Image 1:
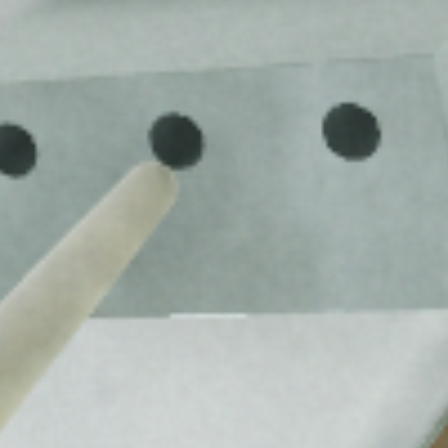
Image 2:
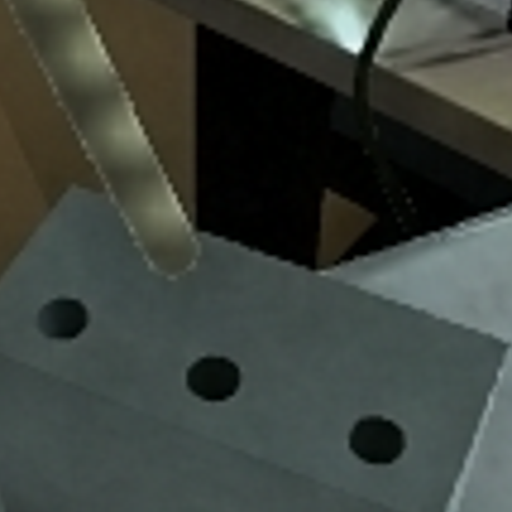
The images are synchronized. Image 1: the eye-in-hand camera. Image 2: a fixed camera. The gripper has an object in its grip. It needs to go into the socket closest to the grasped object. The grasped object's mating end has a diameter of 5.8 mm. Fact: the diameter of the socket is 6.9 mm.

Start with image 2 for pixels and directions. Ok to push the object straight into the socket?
Not yet. Swing the object's back end 18° right and 4° farther from the camera, pivoting on its leading end. Move the object 0.41 cm right and 0.10 cm closer to the camera. Then guide it straight in.
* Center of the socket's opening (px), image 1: (176, 141)
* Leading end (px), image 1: (152, 186)
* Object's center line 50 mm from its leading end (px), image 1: (96, 247)
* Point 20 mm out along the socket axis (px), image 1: (120, 195)
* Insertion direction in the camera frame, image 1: [0.39, -0.12, 0.92]
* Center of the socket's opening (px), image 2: (213, 378)
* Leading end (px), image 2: (177, 260)
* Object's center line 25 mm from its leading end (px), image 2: (96, 104)
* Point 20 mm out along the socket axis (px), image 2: (214, 269)
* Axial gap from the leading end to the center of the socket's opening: 2.03 cm
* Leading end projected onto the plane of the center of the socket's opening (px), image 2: (180, 372)
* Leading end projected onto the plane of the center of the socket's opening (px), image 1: (207, 131)
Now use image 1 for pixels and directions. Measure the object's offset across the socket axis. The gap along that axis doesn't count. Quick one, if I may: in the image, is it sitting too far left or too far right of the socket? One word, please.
right
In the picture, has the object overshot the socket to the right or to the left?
It has overshot to the right.
